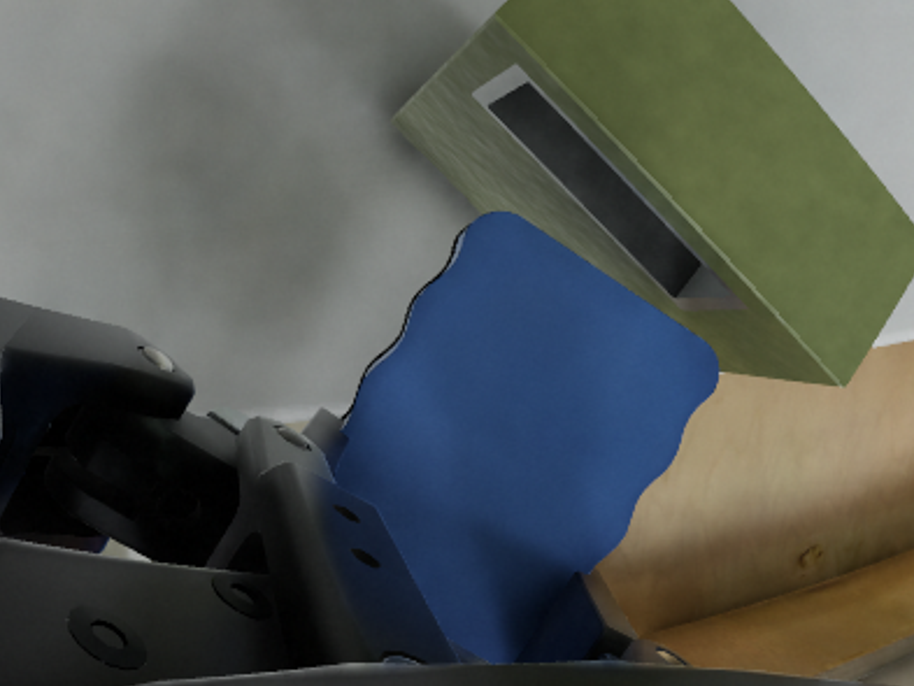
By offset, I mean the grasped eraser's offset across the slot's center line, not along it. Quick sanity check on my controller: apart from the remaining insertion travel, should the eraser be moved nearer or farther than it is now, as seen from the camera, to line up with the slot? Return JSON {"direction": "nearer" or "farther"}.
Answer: {"direction": "nearer"}

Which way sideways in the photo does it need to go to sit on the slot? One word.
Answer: left

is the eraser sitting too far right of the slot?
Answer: yes

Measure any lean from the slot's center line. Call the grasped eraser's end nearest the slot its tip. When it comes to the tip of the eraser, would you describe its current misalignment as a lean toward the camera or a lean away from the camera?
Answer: Toward

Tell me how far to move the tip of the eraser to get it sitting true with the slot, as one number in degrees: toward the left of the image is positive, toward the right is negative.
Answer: -7°

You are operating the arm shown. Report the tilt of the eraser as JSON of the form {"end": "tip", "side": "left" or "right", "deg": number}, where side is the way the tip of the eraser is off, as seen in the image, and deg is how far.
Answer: {"end": "tip", "side": "left", "deg": 7}
